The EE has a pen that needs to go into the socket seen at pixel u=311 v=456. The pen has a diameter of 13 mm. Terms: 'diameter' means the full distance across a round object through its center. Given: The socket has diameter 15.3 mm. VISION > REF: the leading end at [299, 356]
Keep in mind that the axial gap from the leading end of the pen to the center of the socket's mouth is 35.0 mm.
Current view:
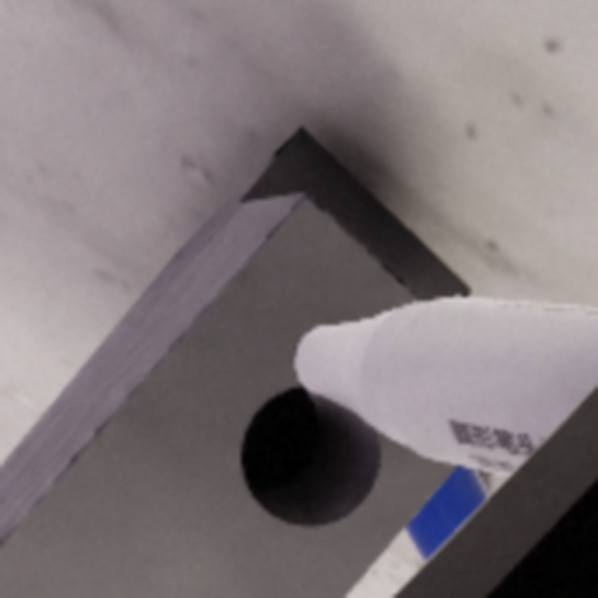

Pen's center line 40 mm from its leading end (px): [542, 392]
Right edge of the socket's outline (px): [380, 454]
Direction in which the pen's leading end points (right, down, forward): [-0.46, -0.08, 0.88]
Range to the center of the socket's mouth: 22.4 cm
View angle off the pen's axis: 27°
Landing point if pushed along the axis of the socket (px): [239, 340]
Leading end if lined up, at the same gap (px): [383, 492]
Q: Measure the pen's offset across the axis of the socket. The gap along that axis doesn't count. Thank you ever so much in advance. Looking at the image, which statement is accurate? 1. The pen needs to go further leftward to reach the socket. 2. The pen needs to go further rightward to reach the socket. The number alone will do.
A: 2
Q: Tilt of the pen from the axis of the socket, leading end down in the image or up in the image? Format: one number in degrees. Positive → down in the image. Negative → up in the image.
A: -1
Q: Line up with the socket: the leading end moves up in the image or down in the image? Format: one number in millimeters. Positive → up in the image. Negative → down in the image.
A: -12.5
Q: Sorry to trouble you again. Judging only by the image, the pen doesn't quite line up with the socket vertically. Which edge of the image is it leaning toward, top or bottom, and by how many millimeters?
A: Top, 12.5 mm
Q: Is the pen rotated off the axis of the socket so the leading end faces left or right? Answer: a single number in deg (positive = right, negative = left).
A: -16
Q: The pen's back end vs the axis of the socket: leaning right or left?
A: Right
